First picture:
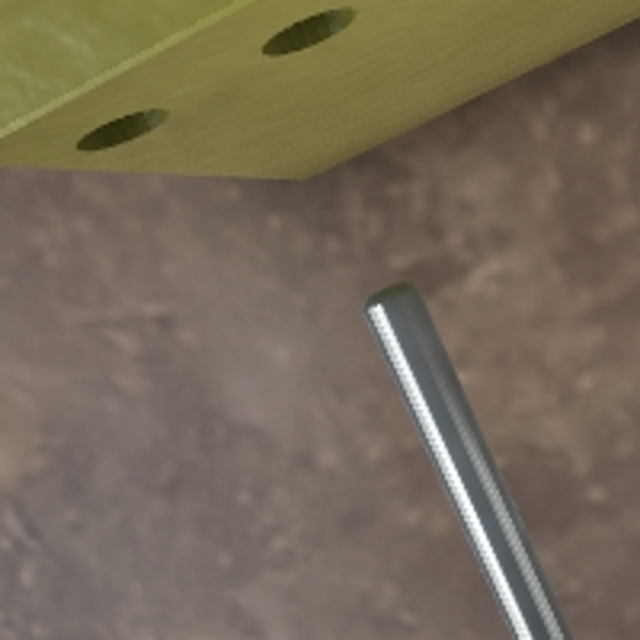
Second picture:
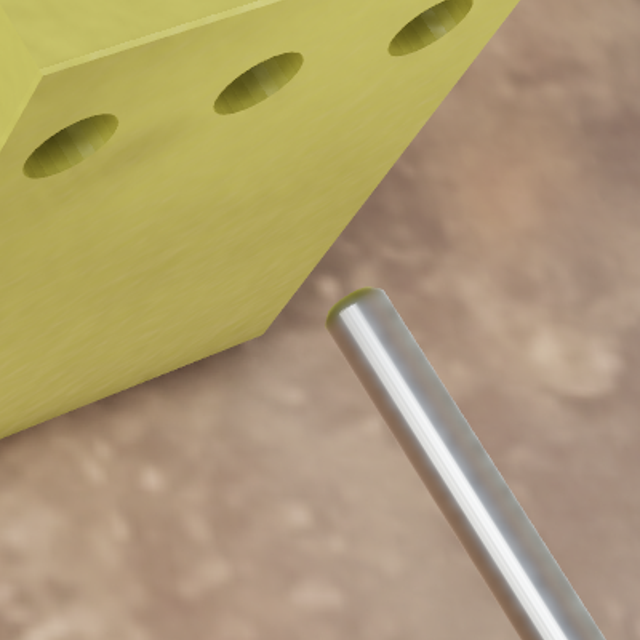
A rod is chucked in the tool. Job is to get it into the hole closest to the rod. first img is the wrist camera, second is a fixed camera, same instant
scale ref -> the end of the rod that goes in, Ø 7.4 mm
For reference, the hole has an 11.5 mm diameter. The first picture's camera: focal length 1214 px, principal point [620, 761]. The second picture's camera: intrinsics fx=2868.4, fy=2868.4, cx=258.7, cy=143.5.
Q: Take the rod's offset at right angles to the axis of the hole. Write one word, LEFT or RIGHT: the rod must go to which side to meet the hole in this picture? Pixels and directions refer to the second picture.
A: RIGHT
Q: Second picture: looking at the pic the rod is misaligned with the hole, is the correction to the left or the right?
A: to the right
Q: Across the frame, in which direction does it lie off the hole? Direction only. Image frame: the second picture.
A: left
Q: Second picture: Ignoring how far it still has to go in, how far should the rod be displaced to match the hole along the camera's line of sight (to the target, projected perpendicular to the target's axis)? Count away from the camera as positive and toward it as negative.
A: +1.5 mm
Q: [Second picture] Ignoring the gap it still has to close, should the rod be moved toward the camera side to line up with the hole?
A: No
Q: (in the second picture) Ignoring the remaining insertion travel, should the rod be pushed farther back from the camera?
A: Yes.
